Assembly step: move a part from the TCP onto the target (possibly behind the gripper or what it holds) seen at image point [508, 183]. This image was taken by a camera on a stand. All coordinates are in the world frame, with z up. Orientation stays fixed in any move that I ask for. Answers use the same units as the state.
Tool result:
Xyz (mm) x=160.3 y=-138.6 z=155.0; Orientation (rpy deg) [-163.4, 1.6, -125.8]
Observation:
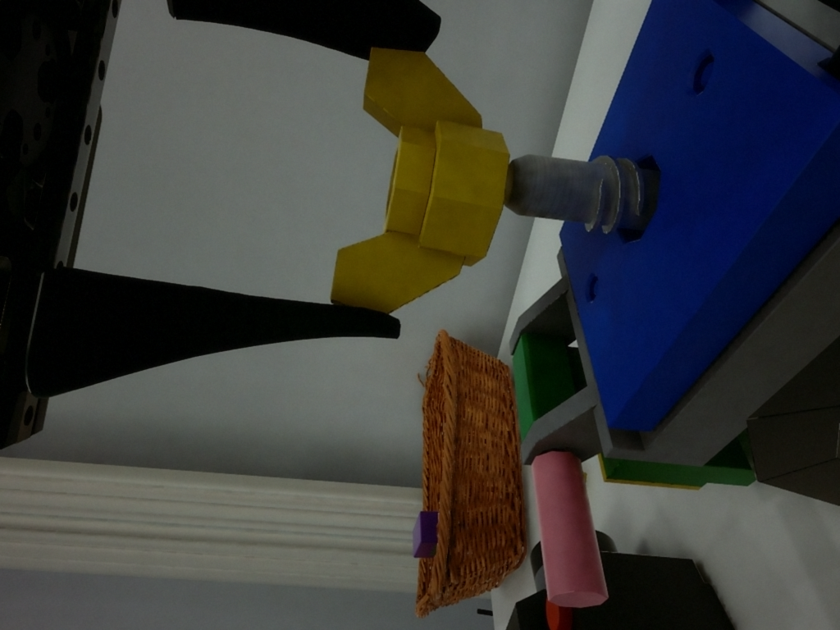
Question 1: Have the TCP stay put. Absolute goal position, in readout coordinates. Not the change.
x=160.3 y=-138.6 z=155.0
